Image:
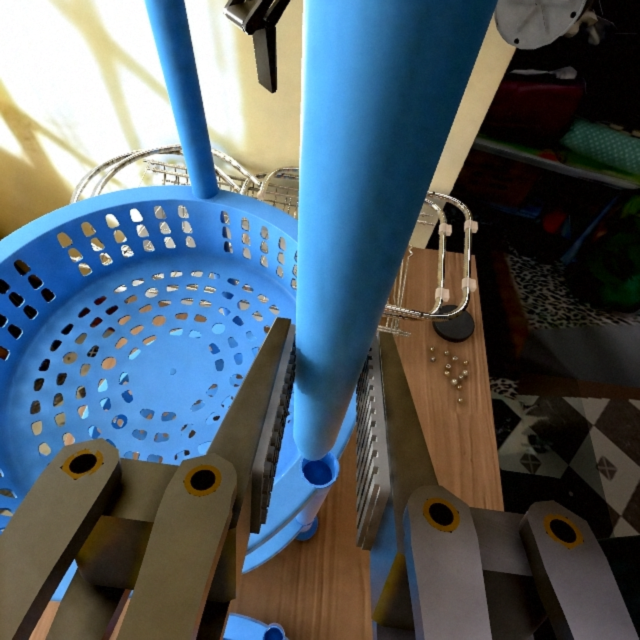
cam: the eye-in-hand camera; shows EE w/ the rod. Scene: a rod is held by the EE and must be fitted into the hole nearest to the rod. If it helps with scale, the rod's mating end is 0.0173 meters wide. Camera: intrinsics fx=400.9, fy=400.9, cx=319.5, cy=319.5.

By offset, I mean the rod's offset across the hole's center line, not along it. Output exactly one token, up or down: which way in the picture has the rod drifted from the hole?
up
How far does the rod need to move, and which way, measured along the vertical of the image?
6.8 mm toward the bottom
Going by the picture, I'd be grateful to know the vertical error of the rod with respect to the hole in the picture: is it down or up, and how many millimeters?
Up, 6.8 mm
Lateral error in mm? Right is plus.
-4.8 mm
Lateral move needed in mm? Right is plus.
4.8 mm
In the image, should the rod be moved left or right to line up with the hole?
Right
